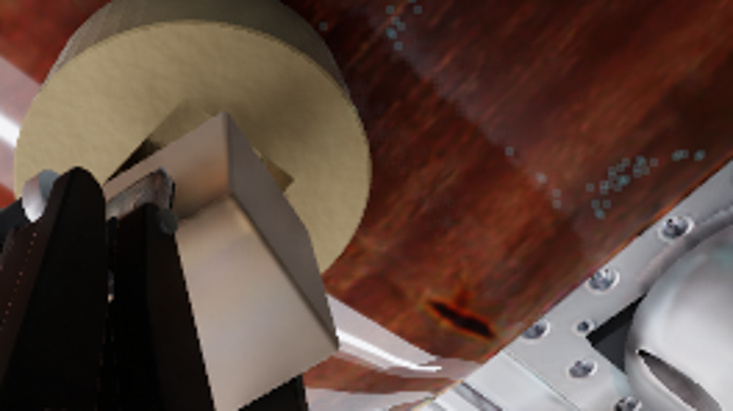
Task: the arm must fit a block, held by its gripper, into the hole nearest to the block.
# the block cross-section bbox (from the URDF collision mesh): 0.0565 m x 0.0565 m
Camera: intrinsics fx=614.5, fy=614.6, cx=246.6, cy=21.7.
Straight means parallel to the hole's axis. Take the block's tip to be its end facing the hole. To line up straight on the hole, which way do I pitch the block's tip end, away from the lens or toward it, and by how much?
Toward the lens, 9°
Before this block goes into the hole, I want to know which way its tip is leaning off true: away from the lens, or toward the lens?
Away from the lens
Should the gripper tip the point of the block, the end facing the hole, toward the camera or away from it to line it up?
Toward the camera
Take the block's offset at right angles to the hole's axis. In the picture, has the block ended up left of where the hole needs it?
No
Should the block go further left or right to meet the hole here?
left
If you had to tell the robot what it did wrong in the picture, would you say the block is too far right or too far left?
I'd say it's too far right.
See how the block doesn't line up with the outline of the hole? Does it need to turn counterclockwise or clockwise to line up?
counterclockwise
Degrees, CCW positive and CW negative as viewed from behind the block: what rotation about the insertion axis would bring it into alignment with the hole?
17°
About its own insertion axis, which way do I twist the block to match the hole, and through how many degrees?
Counterclockwise, through 17 degrees.
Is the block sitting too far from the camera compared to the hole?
No
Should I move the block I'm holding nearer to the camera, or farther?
I should move it farther.
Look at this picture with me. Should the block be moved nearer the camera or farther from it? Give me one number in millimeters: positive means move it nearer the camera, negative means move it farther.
-8.8 mm
